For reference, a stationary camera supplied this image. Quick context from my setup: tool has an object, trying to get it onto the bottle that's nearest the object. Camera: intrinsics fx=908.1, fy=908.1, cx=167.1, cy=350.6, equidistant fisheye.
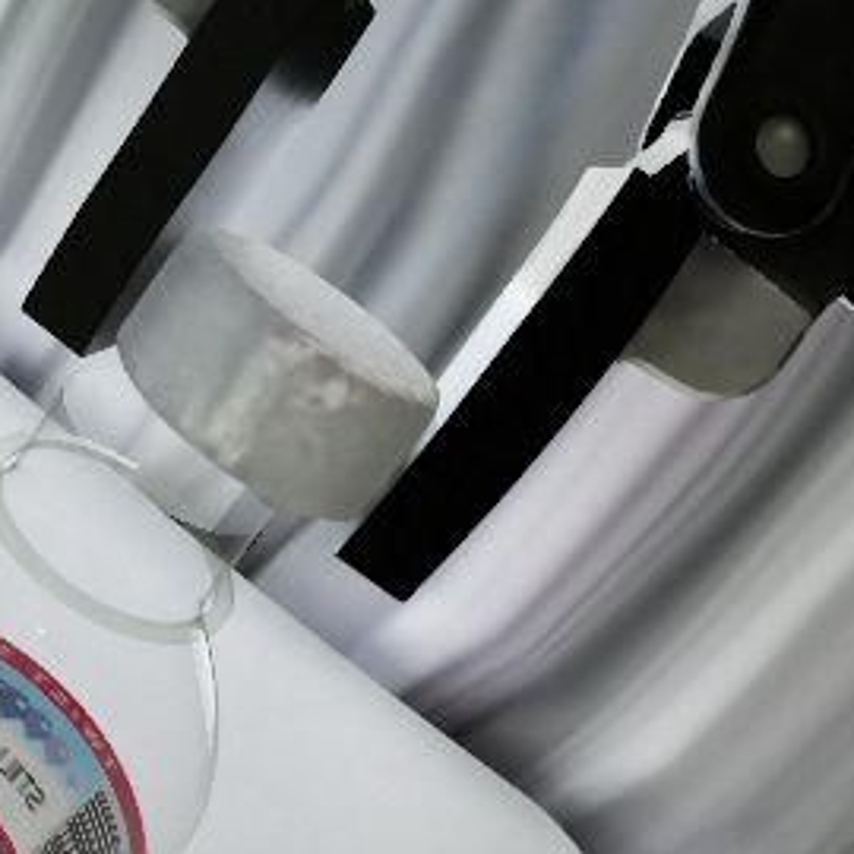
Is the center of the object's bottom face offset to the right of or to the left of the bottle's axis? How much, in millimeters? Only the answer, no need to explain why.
right, 3.9 mm
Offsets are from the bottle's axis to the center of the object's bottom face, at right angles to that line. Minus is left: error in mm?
3.9 mm
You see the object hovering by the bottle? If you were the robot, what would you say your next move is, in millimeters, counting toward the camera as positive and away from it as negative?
+2.1 mm
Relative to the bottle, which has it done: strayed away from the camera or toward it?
away
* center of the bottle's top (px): x=172, y=447
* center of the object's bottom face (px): x=248, y=416
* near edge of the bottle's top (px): x=134, y=492
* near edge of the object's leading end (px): x=215, y=468
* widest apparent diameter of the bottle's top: 248 px
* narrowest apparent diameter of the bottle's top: 104 px
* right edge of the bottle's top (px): x=272, y=520
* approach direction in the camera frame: [-0.53, 0.78, 0.34]
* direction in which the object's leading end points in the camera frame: [-0.53, 0.79, 0.32]
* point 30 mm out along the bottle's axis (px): x=369, y=170
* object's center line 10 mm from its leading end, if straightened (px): x=313, y=328
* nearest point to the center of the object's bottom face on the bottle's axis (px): x=208, y=396
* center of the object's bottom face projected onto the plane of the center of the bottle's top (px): x=212, y=464
